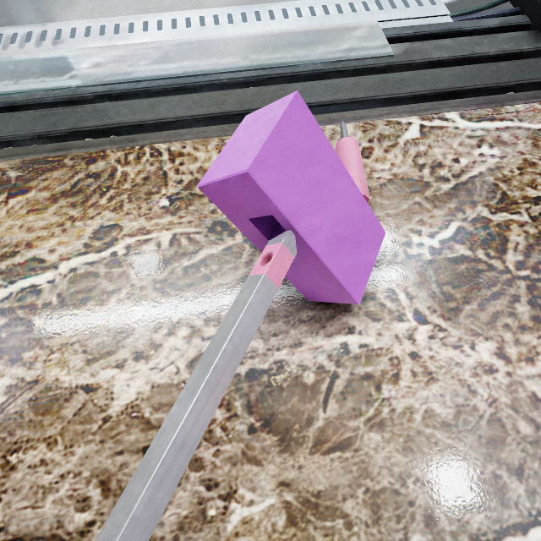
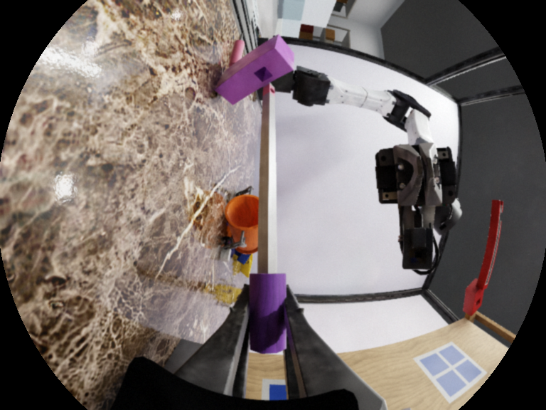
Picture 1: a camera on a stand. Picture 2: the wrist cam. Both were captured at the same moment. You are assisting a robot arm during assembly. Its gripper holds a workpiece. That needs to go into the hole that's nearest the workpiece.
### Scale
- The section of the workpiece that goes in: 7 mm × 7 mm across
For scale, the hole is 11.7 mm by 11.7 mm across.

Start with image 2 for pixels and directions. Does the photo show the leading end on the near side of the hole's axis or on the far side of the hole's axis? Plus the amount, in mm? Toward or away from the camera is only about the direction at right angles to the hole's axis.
7.1 mm to the far side

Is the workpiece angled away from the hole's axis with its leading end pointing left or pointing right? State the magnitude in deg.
5 degrees left

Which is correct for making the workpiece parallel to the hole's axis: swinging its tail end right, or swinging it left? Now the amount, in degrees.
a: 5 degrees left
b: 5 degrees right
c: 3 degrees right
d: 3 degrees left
a

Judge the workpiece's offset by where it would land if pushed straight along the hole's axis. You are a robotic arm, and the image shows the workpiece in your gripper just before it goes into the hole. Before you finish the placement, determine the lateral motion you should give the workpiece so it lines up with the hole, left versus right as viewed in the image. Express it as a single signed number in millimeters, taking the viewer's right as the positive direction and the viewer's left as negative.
-6.6 mm

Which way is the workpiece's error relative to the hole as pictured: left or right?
Right
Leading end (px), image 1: (290, 233)
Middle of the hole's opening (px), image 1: (270, 228)
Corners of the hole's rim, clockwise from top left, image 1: (248, 218), (272, 214), (292, 238), (268, 240)
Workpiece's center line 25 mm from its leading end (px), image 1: (255, 296)
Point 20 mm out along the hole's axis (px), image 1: (243, 277)
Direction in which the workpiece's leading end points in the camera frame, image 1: [0.42, -0.76, 0.50]
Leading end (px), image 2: (269, 83)
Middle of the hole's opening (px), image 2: (263, 74)
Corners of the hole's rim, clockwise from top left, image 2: (253, 73), (264, 66), (273, 75), (262, 82)
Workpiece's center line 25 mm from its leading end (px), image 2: (268, 100)
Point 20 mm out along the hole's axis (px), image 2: (259, 86)
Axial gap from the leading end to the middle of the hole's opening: 2.2 mm
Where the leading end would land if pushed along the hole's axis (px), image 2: (269, 82)
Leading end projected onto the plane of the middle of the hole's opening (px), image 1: (293, 227)

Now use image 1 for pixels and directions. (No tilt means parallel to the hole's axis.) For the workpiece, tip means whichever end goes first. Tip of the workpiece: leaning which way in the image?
Right

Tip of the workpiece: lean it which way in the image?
Left

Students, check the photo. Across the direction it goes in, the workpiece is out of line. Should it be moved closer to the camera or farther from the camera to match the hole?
Farther

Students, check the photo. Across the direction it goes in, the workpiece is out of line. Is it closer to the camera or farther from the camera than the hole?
Closer
